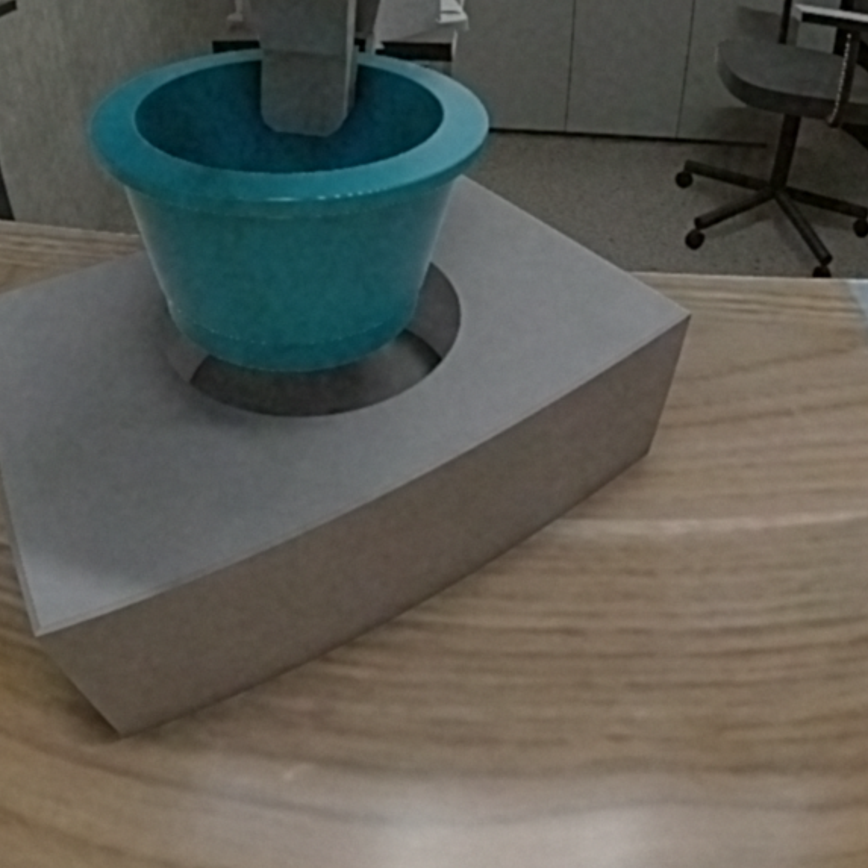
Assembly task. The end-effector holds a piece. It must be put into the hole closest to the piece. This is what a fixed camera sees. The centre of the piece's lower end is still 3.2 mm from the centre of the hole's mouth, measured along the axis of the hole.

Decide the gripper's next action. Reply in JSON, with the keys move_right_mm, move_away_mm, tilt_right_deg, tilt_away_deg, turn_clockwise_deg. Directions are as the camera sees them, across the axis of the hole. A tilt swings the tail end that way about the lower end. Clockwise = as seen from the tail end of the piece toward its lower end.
{"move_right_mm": 3.3, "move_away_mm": -4.2, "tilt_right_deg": -4, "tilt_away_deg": 1, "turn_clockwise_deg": 0}
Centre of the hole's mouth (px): (309, 309)
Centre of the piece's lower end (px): (292, 287)
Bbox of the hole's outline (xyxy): [161, 231, 460, 417]
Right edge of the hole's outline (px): (456, 293)
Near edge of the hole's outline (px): (322, 416)
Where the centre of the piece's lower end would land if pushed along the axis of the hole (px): (293, 299)
